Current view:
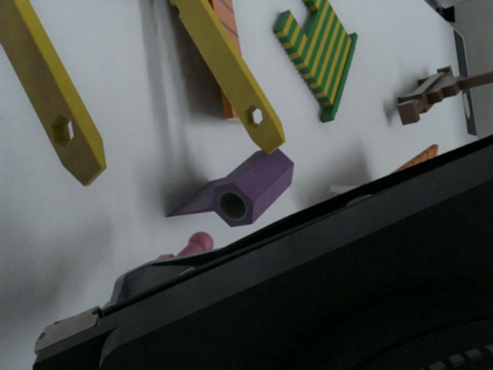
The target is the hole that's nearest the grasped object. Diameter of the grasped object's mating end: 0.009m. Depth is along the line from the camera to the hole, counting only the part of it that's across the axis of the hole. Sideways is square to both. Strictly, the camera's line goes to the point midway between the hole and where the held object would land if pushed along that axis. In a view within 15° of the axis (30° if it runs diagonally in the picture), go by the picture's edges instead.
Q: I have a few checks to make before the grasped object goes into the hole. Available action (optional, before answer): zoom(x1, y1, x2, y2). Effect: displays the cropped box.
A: zoom(170, 170, 280, 280)
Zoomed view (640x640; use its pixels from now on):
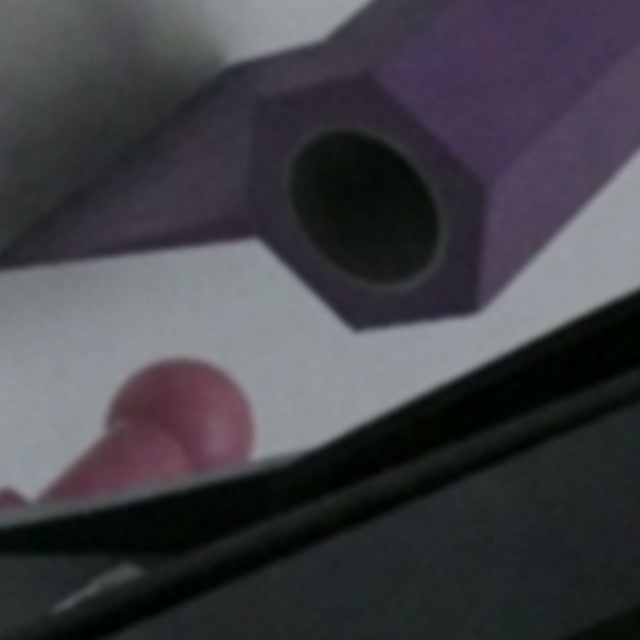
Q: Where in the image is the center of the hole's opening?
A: (363,208)
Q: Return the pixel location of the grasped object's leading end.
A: (219,394)
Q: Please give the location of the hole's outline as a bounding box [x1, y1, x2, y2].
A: [289, 130, 439, 284]
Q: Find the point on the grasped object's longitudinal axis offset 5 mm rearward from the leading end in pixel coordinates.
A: (174,437)
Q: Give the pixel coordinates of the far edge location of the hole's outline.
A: (317,251)
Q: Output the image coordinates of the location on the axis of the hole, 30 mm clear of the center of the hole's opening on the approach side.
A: (107,445)
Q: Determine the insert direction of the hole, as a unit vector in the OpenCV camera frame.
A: [0.48, -0.43, 0.77]
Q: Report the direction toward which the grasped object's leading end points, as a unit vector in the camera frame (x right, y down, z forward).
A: [0.48, -0.43, 0.76]
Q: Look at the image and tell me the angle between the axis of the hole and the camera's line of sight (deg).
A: 42 degrees
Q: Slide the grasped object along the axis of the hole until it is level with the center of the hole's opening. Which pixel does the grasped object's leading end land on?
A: (386,236)
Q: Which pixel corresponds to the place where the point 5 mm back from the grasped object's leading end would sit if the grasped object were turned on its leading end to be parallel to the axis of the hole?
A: (174,437)
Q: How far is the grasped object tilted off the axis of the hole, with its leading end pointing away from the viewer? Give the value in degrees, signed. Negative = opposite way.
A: 0
